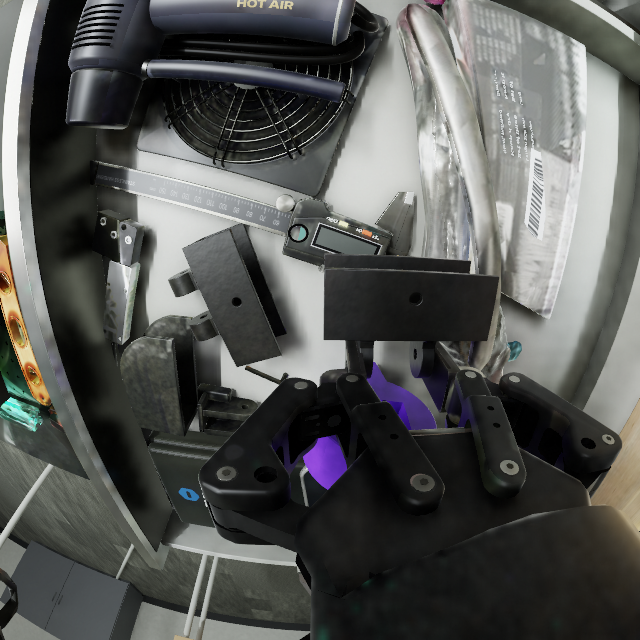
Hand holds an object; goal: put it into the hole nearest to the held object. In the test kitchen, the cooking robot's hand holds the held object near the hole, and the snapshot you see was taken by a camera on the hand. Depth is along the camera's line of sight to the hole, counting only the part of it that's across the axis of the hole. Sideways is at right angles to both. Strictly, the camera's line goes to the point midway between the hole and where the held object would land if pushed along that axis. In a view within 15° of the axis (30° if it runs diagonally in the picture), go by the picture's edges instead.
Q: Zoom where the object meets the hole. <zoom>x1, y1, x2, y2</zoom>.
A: <zoom>230, 240, 490, 500</zoom>
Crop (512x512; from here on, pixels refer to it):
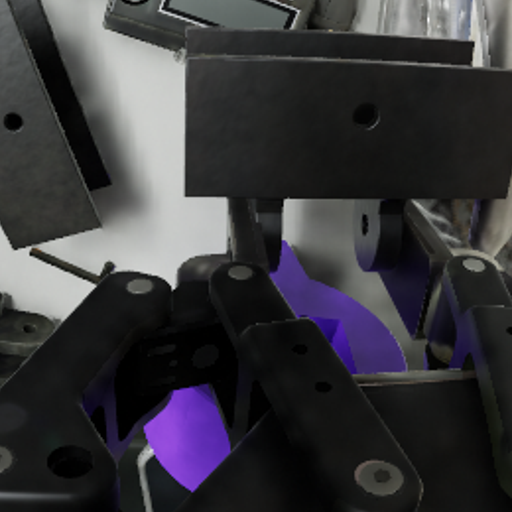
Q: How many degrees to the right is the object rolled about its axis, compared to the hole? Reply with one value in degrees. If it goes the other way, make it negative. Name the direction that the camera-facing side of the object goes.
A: 0
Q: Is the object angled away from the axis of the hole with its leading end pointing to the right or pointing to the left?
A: Right
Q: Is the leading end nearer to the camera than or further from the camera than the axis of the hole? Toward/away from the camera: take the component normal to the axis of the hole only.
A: Nearer
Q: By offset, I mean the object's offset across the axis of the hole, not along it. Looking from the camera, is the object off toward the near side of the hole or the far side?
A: Near side
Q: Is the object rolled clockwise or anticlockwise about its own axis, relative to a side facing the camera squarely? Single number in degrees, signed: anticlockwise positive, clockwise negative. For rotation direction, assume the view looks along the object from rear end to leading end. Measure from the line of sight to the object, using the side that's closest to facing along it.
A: 14
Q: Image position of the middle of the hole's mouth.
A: (289, 340)
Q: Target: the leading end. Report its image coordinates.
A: (315, 265)
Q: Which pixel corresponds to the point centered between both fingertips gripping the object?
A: (317, 223)
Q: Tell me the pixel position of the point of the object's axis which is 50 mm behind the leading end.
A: (336, 77)
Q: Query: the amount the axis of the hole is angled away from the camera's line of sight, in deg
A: 53°
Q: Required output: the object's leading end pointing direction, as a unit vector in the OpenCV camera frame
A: [-0.02, 0.93, 0.38]
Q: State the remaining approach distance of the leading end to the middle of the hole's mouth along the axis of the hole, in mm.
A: 28.7 mm
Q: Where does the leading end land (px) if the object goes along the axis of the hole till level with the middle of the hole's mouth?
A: (286, 348)
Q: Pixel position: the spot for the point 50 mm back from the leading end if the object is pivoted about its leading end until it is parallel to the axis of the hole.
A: (372, 84)
